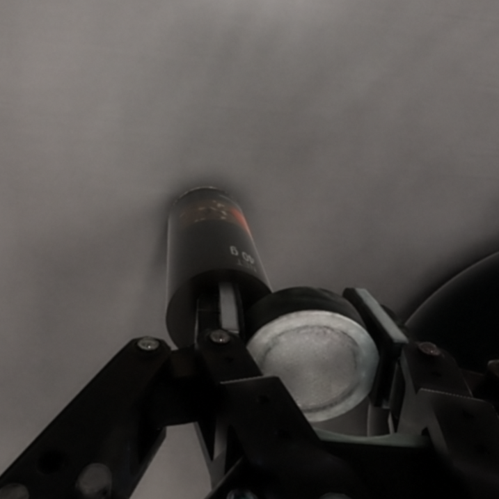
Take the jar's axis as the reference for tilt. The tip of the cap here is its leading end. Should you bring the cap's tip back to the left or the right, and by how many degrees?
The left, 3°

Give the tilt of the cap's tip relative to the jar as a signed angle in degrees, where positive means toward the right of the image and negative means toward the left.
+3°

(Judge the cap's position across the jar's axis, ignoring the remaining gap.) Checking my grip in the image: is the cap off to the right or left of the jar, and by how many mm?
Right, 22.4 mm

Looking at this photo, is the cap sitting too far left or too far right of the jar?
It's sitting too far right.

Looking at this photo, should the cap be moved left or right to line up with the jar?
It should be moved left.
